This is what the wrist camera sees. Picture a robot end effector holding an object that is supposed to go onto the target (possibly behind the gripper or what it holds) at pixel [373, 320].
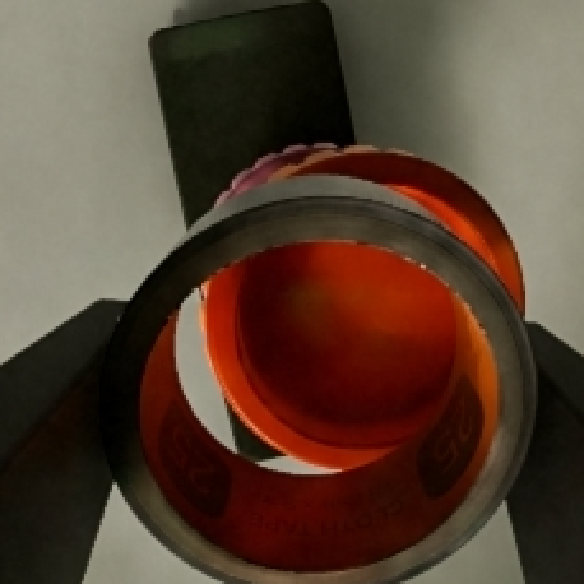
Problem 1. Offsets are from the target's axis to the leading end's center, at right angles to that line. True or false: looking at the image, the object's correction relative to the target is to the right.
True
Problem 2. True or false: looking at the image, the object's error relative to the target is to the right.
False
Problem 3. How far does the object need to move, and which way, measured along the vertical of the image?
1 mm toward the top
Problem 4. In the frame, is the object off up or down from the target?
down
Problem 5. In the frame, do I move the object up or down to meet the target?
up
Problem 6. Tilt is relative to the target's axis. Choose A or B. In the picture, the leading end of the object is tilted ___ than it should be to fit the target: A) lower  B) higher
B
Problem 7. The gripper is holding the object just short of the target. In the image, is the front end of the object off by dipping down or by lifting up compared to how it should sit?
up
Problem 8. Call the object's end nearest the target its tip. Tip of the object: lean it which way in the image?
Left
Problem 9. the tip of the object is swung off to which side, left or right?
right
